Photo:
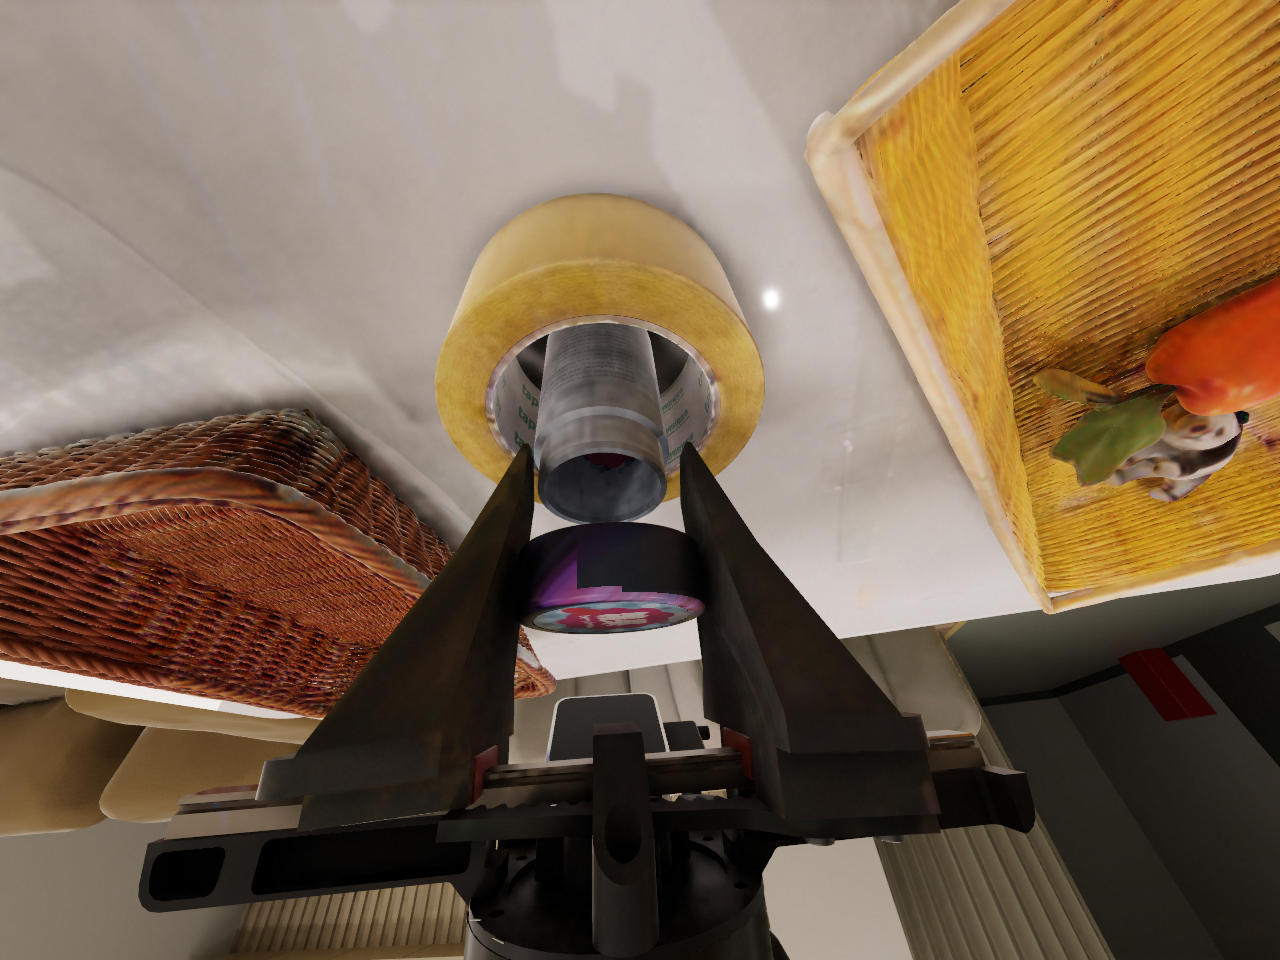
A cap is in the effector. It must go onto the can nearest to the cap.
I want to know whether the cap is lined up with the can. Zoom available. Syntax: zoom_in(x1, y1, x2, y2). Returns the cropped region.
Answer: zoom_in(470, 370, 750, 650)
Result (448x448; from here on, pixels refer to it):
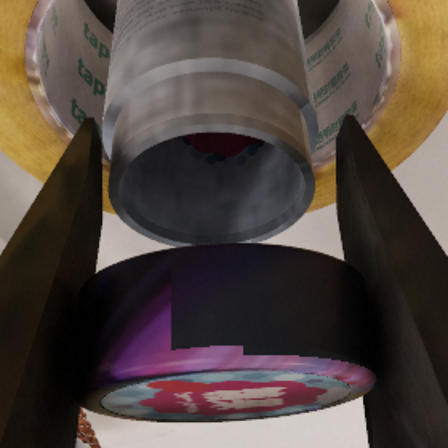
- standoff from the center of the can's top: 21.7 mm
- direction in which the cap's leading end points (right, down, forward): [-0.06, -0.87, 0.48]
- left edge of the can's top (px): [107, 198]
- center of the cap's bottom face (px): [224, 297]
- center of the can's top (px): [213, 194]
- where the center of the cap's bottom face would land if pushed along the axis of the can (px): [221, 198]
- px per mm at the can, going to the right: 5.2
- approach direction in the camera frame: [-0.08, -0.78, 0.62]
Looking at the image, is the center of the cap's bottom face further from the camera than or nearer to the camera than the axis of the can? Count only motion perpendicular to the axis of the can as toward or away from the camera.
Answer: further
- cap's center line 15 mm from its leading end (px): [227, 385]
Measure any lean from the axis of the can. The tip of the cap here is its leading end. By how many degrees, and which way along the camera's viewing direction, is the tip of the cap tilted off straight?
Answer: 10° toward the camera
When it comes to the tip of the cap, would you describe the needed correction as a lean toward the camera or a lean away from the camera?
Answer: Away
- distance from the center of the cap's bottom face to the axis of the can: 2.0 mm
